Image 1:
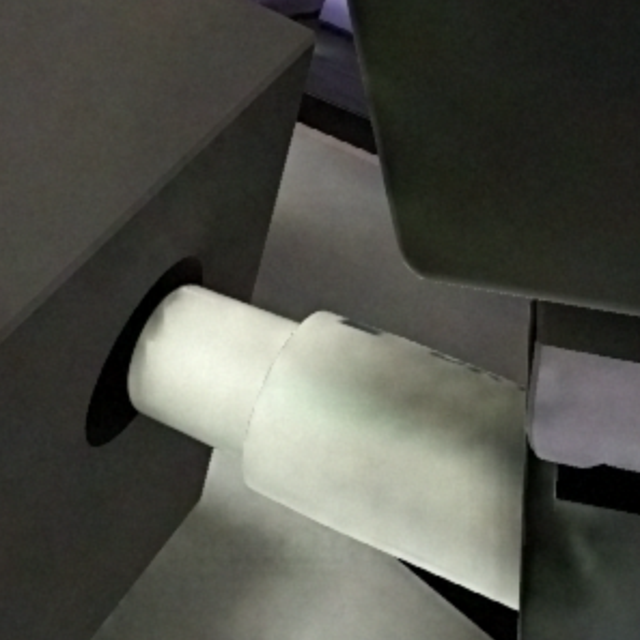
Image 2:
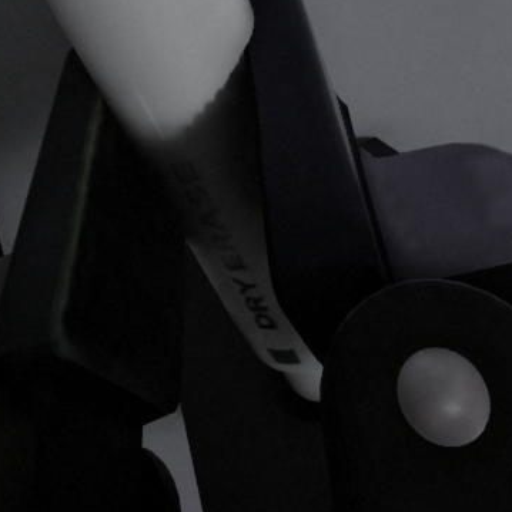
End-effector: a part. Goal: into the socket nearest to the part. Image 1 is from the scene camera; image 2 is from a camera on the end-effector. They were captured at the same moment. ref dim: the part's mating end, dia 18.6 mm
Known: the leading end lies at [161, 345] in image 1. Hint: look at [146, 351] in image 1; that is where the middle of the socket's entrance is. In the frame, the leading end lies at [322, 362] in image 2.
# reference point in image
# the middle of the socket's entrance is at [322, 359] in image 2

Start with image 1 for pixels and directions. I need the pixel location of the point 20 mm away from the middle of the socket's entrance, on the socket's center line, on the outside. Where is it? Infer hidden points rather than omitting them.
[326, 446]

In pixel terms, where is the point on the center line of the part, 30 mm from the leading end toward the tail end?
[443, 463]

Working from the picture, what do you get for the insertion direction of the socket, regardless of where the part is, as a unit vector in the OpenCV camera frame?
[-0.88, -0.43, 0.18]

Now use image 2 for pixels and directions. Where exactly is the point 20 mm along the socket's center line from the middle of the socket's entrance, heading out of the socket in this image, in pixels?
[280, 278]

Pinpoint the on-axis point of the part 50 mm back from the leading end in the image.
[219, 143]

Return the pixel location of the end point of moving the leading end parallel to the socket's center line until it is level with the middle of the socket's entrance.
[324, 367]

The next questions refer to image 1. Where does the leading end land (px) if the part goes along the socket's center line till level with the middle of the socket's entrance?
[149, 339]

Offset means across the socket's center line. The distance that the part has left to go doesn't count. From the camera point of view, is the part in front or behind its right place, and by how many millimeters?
In front, 1.0 mm

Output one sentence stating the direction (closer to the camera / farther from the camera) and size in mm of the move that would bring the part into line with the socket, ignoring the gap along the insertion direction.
Move it 1.0 mm farther from the camera.

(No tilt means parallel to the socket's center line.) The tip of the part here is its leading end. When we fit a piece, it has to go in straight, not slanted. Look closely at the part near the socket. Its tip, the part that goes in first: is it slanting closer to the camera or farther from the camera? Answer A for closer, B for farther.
B

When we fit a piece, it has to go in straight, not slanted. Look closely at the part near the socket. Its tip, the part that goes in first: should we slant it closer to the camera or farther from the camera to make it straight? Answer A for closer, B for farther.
A

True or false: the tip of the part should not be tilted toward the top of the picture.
False

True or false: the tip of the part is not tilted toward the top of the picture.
True
